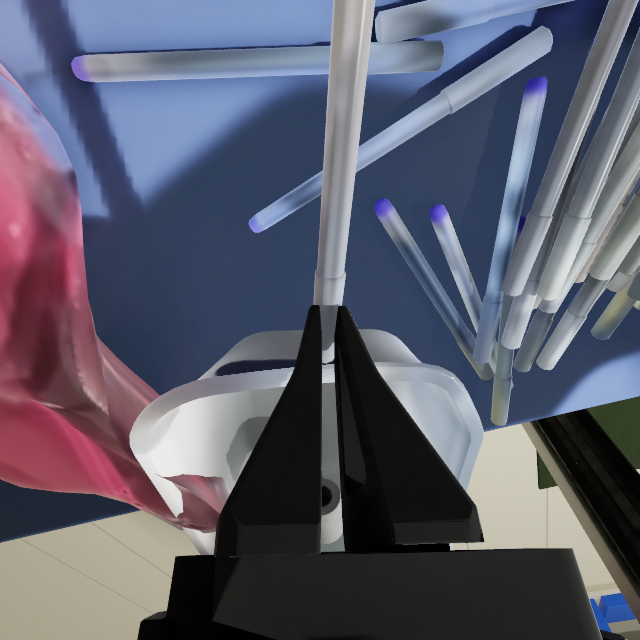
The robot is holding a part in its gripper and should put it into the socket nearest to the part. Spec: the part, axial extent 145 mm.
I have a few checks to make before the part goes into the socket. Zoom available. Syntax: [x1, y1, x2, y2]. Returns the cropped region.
[140, 220, 510, 590]
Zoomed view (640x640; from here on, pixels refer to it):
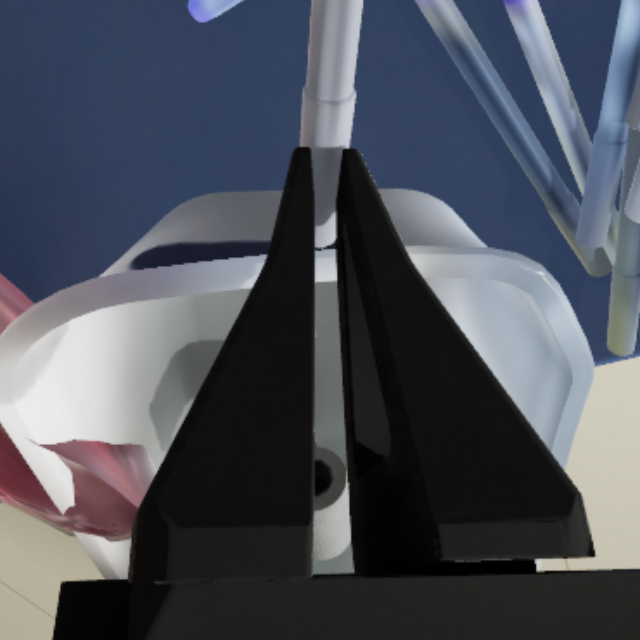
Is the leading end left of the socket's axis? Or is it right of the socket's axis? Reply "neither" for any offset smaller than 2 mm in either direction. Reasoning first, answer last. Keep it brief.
Leading end at [316, 236], socket at [313, 477]
Gap along the axis ≈ 109.2 mm
Pushed straight in, it lands at [347, 480]
Its miss has a component of 33.2 px right
Scale that way ≈ 2.94 px/mm
Offset = 33.2 / 2.94 = 11.3 mm
Answer: right
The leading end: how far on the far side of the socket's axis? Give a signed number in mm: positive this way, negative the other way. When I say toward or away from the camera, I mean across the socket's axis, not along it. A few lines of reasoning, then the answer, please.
Leading end at [316, 236], socket at [313, 477]
Gap along the axis ≈ 109.2 mm
Pushed straight in, it lands at [347, 480]
Its miss has a component of 8.7 px toward the camera
Scale that way ≈ 2.83 px/mm
Offset = 8.7 / 2.83 = 3.1 mm
Answer: -3.1
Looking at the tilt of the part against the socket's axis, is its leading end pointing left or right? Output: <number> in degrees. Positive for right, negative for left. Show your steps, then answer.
Leading end at [316, 236]
50 mm back along its center line: [332, 54]
If it were straight, that would be at [292, 43]
The difference has a component of 36.6 px right
At about 5.17 px/mm, that's 36.6 / 5.17 = 7.1 mm
Its tail end leans asin(7.1 / 50) = 8° that way, so its leading end points left
Answer: -8
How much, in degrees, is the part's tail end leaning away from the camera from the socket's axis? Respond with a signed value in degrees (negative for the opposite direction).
-7
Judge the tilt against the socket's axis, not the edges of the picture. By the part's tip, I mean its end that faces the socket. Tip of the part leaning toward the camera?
No
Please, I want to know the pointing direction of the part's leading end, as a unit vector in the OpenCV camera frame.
[-0.05, 0.76, 0.65]
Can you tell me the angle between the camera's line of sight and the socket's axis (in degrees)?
30°
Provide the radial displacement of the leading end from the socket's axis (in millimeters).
11.7 mm
